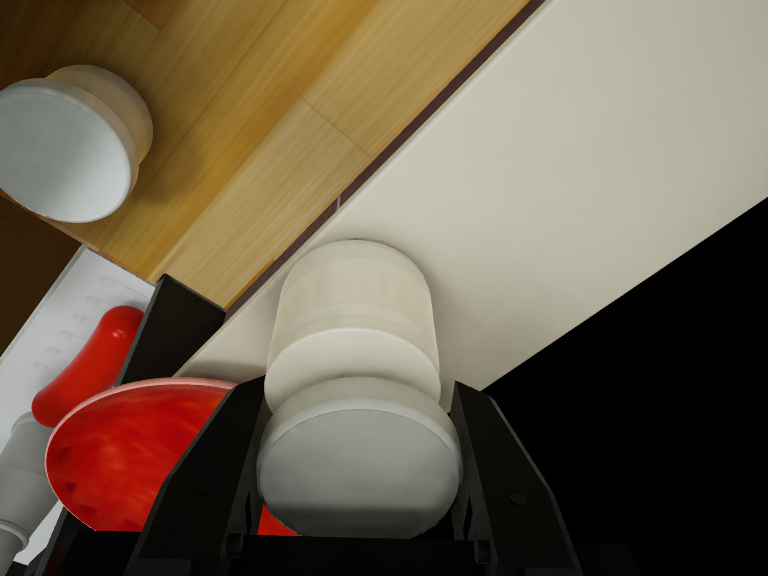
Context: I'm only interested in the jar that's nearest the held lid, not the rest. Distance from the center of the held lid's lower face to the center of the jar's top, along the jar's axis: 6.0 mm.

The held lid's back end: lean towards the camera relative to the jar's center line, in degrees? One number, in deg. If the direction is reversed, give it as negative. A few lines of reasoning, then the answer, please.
If it were straight, the held lid would be seen about 54° from end-on
It's seen about 46° from end-on
Its back end leans 54 - 46 = 8° nearer to the camera, so its leading end points further from the camera
So: 8
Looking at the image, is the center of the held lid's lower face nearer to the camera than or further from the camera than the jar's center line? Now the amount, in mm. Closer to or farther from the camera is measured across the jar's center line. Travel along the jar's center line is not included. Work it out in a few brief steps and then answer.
Leading end at (360, 453), jar at (352, 395)
Gap along the axis ≈ 6.0 mm
Pushed straight on, it lands at (361, 432)
Its miss has a component of 36.7 px further from the camera
Scale that way ≈ 2.89 px/mm
Offset = 36.7 / 2.89 = 12.7 mm
So: 12.7 mm further
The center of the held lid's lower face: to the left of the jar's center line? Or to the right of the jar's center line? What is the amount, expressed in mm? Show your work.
Leading end at (360, 453), jar at (352, 395)
Gap along the axis ≈ 6.0 mm
Pushed straight on, it lands at (361, 432)
Its miss has a component of 9.0 px to the right
Scale that way ≈ 4.37 px/mm
Offset = 9.0 / 4.37 = 2.1 mm
So: 2.1 mm right
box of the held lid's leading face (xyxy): [260, 375, 459, 519]
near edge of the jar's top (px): (354, 328)
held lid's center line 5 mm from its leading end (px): (360, 470)
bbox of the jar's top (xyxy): [265, 330, 441, 450]
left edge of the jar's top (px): (263, 394)
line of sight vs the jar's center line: 48°
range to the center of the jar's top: 12.7 cm
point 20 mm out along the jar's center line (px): (350, 473)
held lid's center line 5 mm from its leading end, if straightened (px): (360, 472)
